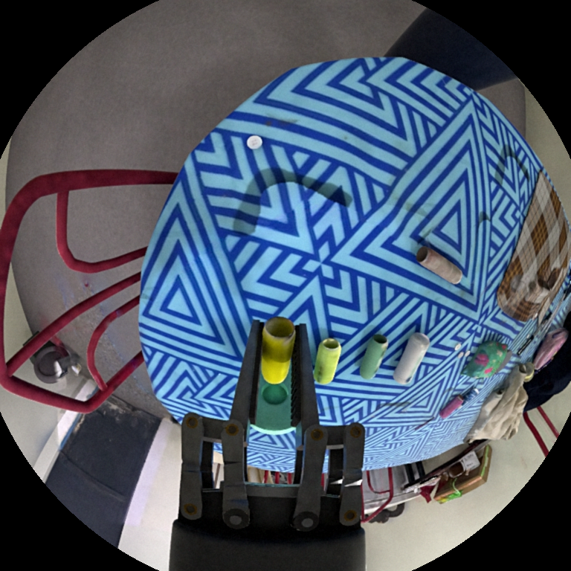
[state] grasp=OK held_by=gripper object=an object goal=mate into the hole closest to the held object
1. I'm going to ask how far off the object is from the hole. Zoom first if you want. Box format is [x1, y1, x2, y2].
[200, 290, 340, 430]
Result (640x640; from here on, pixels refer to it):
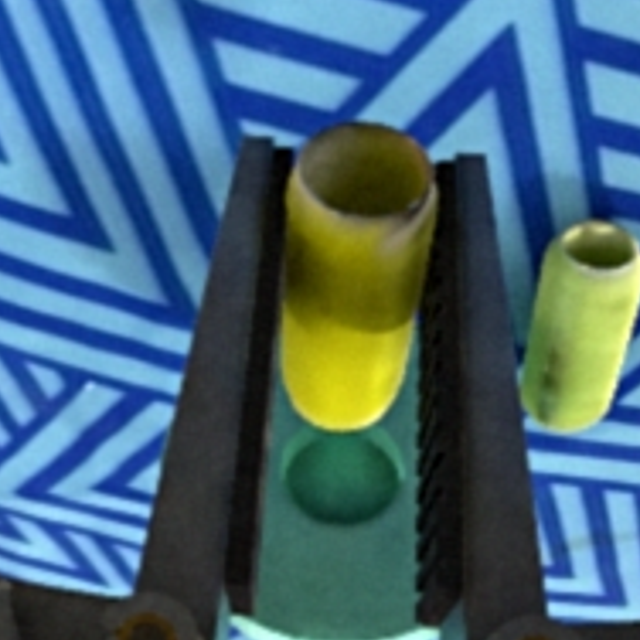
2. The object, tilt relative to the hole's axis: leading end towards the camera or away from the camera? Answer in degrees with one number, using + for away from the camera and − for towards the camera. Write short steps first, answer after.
If it were straight, the object would be seen about 25° from end-on
It's seen about 30° from end-on
Its tail end leans 30 - 25 = 5° away from the camera, so its leading end points towards the camera
Answer: -5
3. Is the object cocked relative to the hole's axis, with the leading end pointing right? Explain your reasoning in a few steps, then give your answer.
Leading end at (340, 385)
50 mm back along its center line: (361, 204)
If it were straight, that would be at (339, 227)
The difference has a component of 22.2 px right
At about 7.37 px/mm, that's 22.2 / 7.37 = 3.0 mm
Its tail end leans asin(3.0 / 50) = 3° that way, so its leading end points left
Answer: no
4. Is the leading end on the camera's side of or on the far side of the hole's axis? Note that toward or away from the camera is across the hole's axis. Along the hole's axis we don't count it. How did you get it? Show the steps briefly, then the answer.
Leading end at (340, 385), hole at (341, 469)
Gap along the axis ≈ 35.3 mm
Pushed straight in, it lands at (340, 455)
Its miss has a component of 14.0 px away from the camera
Scale that way ≈ 4.41 px/mm
Offset = 14.0 / 4.41 = 3.2 mm
Answer: far side
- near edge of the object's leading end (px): (340, 430)
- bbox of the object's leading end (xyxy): [288, 342, 391, 430]
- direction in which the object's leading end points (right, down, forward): [-0.10, 0.80, 0.59]
